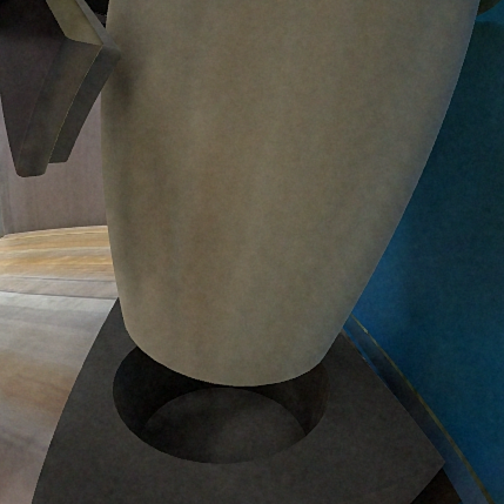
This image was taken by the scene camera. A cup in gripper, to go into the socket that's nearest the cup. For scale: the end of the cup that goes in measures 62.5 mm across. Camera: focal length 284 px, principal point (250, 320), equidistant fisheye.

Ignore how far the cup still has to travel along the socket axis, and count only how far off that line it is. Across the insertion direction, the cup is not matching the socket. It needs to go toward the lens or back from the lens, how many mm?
Toward the lens, 2.1 mm.
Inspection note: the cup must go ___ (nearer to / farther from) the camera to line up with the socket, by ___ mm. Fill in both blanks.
Nearer to, 2.1 mm
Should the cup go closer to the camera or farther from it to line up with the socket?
Closer
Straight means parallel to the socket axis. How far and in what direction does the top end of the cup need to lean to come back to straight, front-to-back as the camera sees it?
5° away from the camera
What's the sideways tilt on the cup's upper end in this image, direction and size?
Right, 7°
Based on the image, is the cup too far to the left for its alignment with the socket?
No
